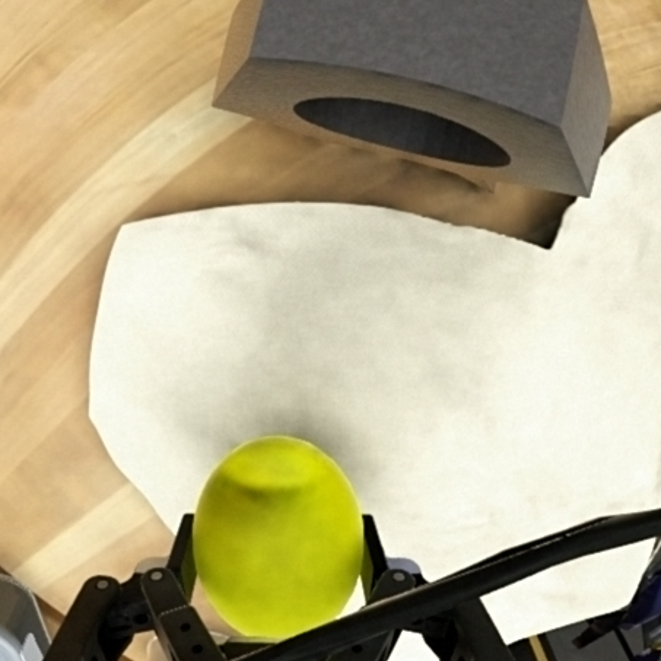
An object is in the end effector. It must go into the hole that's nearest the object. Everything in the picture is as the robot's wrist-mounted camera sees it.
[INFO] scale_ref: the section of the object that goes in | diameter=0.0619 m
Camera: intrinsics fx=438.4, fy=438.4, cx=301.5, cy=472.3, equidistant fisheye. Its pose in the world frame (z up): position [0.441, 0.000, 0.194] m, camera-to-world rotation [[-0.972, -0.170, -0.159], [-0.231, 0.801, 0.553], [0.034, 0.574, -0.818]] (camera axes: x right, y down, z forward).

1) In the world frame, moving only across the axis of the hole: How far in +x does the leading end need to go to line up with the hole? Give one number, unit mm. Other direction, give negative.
-17.8
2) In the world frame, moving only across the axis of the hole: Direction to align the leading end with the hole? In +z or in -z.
-z
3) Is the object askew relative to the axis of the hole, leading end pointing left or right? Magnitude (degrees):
Left, 9 deg
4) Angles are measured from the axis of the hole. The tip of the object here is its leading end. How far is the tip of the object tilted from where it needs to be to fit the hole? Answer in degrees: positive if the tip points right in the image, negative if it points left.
-9°
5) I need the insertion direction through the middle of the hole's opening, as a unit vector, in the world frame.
[0.04, -1.00, 0.00]
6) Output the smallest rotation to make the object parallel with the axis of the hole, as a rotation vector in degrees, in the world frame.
[6, 0, -10]
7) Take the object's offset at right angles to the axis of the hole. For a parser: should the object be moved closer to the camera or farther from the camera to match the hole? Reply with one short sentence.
It should be moved farther from the camera.
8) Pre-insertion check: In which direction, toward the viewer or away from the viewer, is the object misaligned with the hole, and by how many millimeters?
Toward the viewer, 7.4 mm
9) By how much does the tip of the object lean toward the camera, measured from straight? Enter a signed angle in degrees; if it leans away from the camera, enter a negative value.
7°
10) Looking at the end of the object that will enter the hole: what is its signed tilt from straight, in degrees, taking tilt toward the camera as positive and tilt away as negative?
7°
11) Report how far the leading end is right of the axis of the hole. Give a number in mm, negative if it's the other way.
-16.9
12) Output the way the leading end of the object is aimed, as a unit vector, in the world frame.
[0.22, -0.97, 0.10]
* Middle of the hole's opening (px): [402, 133]
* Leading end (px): [274, 449]
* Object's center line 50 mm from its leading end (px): [278, 544]
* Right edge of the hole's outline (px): [505, 166]
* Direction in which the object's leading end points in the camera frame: [0.01, -0.76, -0.65]
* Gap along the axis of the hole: 108.4 mm
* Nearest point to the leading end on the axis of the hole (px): [324, 449]
